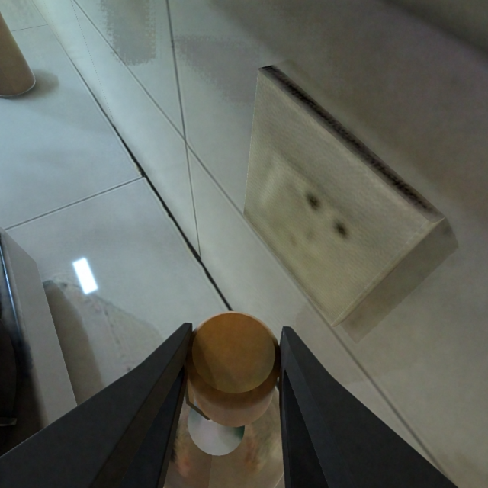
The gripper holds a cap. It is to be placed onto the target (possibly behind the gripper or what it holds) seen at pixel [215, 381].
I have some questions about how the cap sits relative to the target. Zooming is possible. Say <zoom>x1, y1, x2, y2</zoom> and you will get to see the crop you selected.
<zoom>160, 310, 320, 470</zoom>
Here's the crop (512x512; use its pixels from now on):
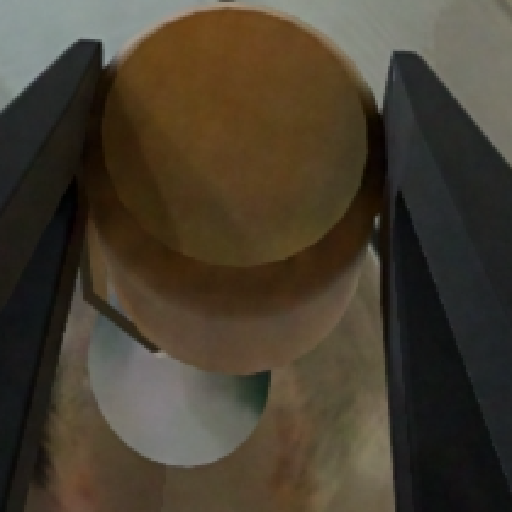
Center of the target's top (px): [177, 229]
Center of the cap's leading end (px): [234, 225]
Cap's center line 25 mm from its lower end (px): [247, 141]
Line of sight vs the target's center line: 7°
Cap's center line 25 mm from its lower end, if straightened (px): [241, 193]
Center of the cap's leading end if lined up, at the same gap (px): [177, 224]
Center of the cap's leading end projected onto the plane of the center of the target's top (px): [233, 230]

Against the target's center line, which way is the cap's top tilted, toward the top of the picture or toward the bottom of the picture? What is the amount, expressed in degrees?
Up, 13°

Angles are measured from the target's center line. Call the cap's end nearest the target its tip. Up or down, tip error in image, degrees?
Down 13°

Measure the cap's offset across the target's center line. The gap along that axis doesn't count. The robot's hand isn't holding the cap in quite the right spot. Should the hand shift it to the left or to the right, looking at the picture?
It should shift it to the left.

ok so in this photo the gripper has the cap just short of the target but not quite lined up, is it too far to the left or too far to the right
too far to the right
